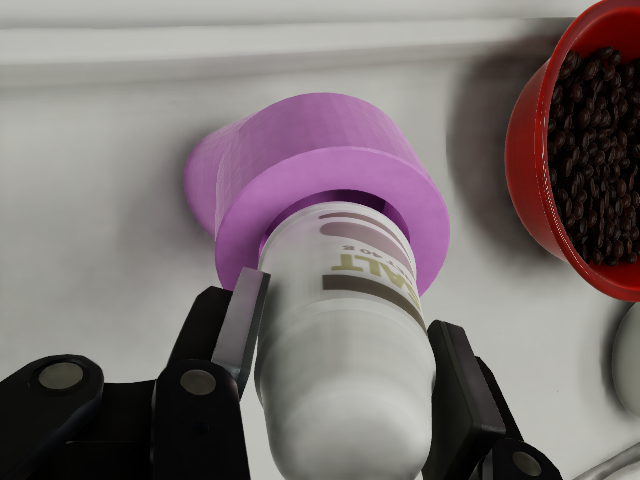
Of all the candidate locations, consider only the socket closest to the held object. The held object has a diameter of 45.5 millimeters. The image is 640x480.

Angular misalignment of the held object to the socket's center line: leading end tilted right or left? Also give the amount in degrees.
Right, 4 degrees

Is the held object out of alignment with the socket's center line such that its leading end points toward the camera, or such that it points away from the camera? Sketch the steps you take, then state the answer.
If it were straight, the held object would be seen about 41° from end-on
It's seen about 25° from end-on
Its rear end leans 41 - 25 = 16° toward the camera, so its leading end points away from the camera
=> Away

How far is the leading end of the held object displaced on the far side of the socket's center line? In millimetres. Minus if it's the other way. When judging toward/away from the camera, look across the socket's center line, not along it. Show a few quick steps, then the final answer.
Leading end at (336, 275), socket at (335, 255)
Gap along the axis ≈ 9.7 mm
Pushed straight in, it lands at (331, 255)
Its miss has a component of 1.1 px toward the camera
Scale that way ≈ 2.56 px/mm
Offset = 1.1 / 2.56 = 0.4 mm
=> -0.4

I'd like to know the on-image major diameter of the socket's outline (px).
154 px

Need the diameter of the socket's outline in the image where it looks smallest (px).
119 px

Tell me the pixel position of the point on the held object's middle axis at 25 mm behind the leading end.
(340, 319)

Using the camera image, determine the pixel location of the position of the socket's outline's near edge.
(318, 192)

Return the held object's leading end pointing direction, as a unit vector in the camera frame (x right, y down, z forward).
[-0.01, -0.37, 0.93]

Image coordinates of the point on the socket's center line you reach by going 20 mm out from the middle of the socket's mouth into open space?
(347, 299)

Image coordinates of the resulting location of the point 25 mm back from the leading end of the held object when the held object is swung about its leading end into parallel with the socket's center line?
(352, 338)

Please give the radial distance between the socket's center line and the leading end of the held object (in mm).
1.3 mm

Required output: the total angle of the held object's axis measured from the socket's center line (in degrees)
16 degrees
